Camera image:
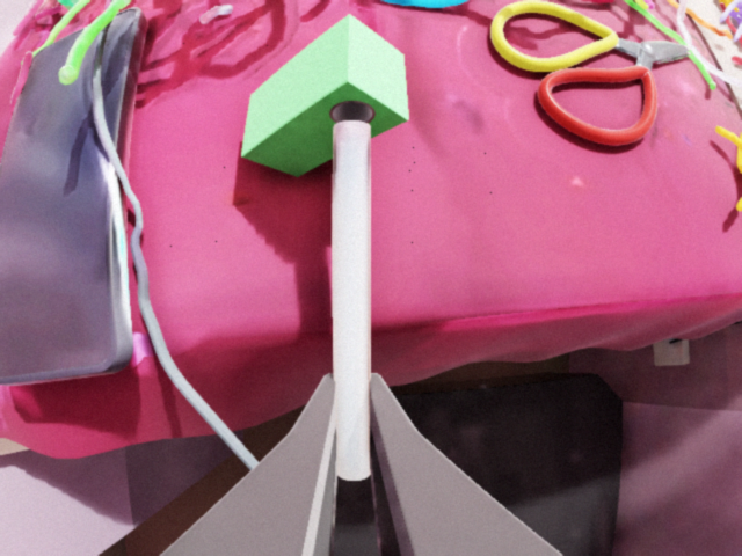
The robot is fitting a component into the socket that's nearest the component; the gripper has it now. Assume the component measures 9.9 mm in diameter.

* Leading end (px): [351, 126]
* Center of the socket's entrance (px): [352, 114]
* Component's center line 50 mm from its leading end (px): [351, 313]
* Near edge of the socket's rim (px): [352, 102]
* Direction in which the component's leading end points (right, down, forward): [0.00, -1.00, -0.04]
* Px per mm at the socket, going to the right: 3.7
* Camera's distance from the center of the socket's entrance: 10.7 cm
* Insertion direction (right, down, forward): [-0.01, -0.98, 0.20]
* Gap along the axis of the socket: 3.1 mm
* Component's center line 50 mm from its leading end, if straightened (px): [351, 314]
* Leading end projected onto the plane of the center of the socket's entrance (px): [352, 117]

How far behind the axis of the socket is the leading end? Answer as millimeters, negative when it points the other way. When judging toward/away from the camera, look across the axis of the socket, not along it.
1.7

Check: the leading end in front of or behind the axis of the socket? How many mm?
Behind, 1.7 mm

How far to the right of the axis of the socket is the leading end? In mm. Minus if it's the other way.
-0.1

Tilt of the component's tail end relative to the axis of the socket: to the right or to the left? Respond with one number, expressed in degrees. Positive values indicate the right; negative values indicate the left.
0

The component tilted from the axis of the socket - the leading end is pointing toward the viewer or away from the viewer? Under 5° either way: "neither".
Toward

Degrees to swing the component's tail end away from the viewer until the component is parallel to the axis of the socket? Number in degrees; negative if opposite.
-14
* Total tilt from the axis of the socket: 14°
